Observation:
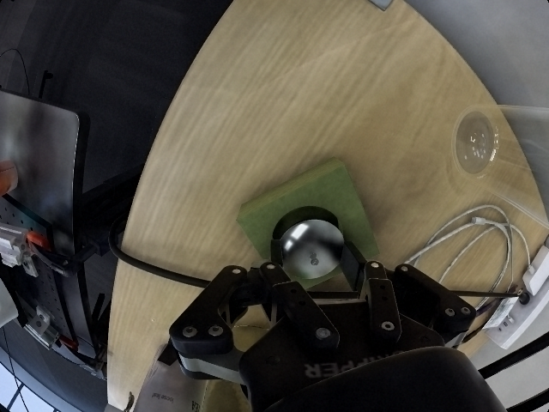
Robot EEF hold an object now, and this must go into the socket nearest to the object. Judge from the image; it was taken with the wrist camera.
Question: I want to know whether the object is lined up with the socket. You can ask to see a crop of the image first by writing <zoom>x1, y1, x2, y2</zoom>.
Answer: <zoom>220, 160, 360, 300</zoom>
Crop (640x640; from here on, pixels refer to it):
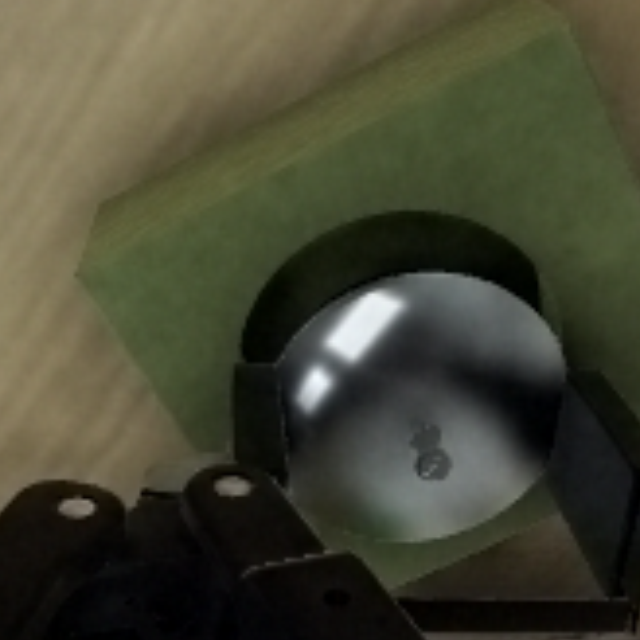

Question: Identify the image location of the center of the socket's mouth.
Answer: (403, 364)

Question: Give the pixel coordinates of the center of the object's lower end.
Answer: (411, 393)

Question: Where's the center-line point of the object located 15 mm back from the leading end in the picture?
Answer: (425, 441)

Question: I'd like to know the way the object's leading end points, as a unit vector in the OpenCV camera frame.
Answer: [-0.02, -0.34, 0.94]

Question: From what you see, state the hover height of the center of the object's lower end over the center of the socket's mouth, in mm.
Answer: 2.0

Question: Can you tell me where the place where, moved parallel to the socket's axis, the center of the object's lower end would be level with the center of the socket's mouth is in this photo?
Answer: (409, 387)

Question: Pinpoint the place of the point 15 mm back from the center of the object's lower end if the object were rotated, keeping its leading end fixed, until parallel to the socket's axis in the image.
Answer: (424, 443)

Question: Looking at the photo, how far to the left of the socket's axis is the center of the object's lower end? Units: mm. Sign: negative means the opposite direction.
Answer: 0.0

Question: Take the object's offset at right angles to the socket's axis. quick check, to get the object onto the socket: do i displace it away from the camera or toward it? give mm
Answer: toward the camera, 4.8 mm

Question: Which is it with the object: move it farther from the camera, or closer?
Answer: Move it closer to the camera, 4.8 mm.

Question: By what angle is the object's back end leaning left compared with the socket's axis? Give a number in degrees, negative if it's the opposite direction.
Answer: -1.1

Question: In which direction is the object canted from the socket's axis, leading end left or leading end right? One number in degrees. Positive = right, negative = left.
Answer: -1.1
